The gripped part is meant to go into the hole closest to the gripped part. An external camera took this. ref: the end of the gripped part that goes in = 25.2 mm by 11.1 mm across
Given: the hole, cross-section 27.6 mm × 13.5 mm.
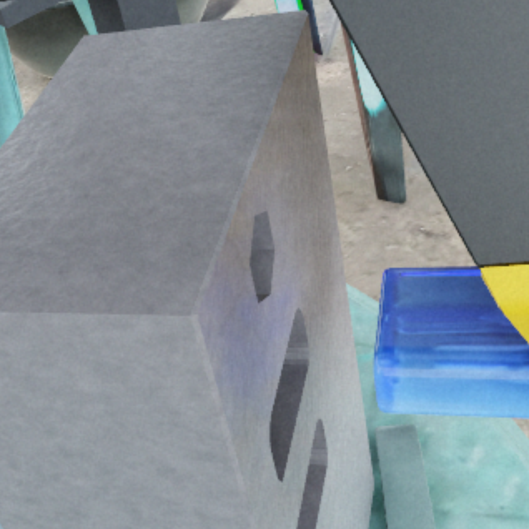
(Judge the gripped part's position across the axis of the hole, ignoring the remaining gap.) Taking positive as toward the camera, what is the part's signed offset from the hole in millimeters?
-3 mm
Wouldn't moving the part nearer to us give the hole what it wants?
Yes
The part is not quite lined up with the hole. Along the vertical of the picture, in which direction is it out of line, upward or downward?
Upward
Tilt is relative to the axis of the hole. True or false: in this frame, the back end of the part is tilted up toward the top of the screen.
True
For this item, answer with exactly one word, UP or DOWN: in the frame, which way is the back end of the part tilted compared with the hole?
UP
